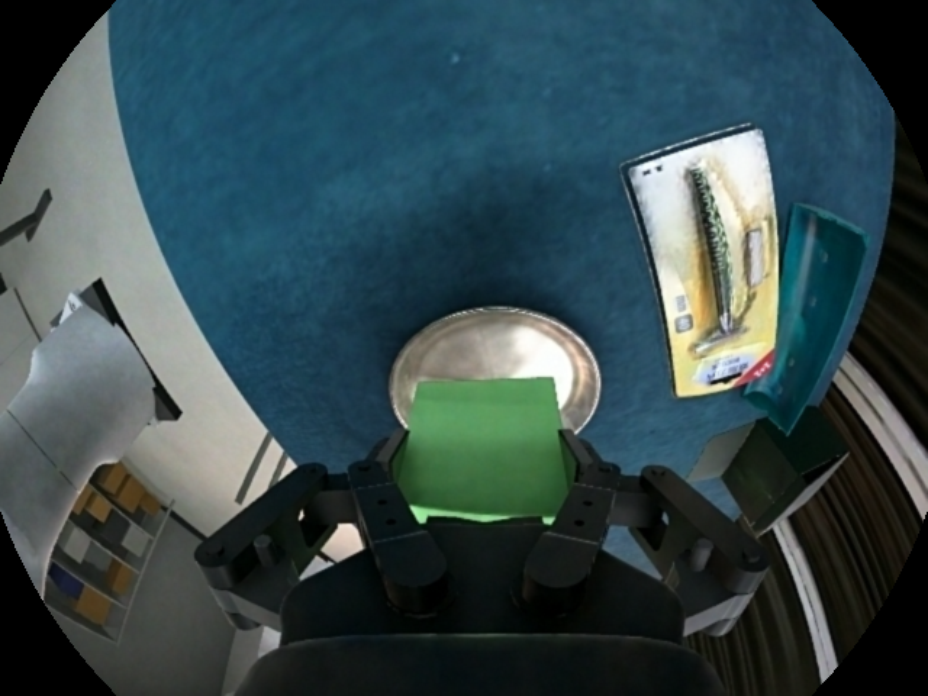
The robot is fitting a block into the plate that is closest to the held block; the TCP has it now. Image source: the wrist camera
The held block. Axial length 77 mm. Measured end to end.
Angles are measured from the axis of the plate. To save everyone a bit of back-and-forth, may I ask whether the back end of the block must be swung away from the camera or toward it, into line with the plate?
Away
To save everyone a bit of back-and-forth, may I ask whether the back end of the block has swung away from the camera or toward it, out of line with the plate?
Toward
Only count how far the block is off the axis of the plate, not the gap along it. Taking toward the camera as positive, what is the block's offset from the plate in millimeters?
12.6 mm
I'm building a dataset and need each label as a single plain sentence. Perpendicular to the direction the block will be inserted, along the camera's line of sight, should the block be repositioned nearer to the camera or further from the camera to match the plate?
It should be repositioned further from the camera.
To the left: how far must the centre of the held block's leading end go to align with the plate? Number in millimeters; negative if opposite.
-6.3
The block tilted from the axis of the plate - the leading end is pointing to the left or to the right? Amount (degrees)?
left, 0.9°
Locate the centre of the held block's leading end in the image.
x=485, y=420
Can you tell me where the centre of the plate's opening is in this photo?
x=495, y=401
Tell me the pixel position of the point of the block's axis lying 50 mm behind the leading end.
x=488, y=495
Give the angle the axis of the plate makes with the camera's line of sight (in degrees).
45.1°
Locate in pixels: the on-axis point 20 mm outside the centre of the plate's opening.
x=496, y=425
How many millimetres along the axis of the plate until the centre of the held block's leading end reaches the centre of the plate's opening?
26.8 mm
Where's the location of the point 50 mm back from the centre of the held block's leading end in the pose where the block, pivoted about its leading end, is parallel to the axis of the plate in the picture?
x=487, y=498
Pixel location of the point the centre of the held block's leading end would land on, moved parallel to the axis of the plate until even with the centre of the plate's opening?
x=485, y=388
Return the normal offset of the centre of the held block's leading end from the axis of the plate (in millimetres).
14.0 mm
